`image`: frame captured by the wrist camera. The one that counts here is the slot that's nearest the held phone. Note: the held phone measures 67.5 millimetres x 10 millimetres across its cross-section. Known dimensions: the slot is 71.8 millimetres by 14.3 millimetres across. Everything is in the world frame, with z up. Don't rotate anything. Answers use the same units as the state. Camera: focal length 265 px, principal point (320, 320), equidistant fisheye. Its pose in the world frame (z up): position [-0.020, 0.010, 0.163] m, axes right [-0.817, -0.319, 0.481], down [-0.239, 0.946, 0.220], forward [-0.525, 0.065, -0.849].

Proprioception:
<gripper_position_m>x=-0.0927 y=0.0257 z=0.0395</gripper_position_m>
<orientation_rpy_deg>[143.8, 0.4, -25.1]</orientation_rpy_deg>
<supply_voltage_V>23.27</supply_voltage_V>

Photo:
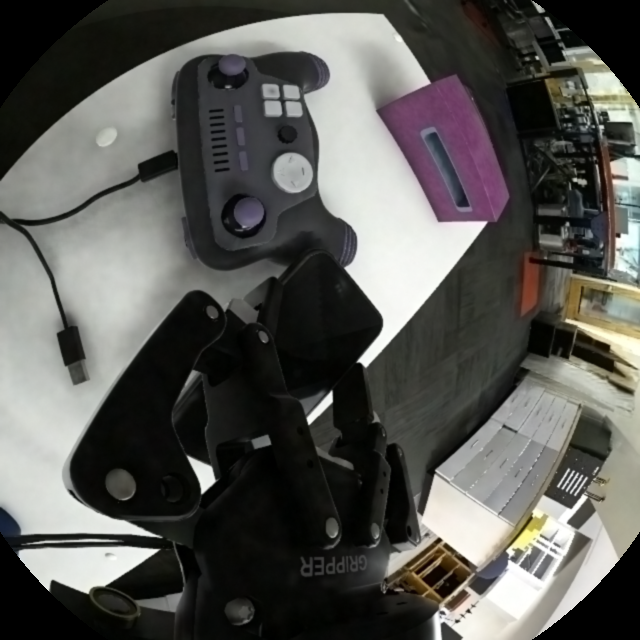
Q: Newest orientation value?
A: [143.8, 0.4, -25.1]

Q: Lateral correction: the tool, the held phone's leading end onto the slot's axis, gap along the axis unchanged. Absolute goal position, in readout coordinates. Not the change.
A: x=-0.0916 y=0.0251 z=0.0303
